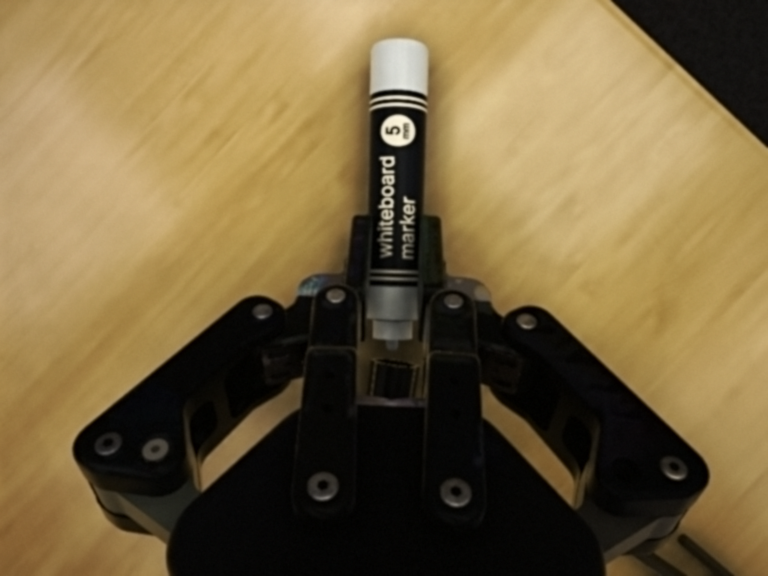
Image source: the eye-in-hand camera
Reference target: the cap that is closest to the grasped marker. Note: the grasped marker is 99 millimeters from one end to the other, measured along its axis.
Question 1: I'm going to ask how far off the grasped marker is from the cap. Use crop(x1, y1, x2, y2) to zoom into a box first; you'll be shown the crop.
crop(310, 230, 490, 410)
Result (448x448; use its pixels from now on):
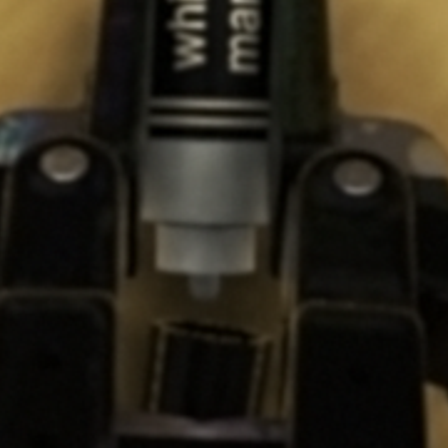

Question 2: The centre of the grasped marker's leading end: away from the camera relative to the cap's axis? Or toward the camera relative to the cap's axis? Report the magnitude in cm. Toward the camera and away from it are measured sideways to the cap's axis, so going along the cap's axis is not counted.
Can't tell exactly from this view: probably between 0.60 cm toward and 0.50 cm away. A closer look or another angle would help.

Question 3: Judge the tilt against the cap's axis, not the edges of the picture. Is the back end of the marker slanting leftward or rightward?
It slants leftward.

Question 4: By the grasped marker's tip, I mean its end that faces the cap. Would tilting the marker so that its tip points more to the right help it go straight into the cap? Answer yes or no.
no

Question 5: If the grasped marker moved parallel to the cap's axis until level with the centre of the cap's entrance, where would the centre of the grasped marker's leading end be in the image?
(200, 330)

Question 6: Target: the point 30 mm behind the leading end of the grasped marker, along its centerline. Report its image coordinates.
(210, 73)

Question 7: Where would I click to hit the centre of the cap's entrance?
(212, 330)

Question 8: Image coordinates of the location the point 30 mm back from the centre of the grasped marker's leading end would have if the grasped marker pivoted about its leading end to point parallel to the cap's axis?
(236, 76)

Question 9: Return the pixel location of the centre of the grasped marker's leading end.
(204, 300)

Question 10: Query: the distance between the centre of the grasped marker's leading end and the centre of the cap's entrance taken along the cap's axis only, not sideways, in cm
0.39 cm

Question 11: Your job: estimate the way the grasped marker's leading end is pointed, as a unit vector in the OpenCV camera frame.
[-0.03, 1.00, 0.01]

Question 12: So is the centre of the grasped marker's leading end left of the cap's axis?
yes

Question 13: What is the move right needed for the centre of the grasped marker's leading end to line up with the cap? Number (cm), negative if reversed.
0.16

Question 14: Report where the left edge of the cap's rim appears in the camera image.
(162, 322)

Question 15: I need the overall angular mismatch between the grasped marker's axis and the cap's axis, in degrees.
7°
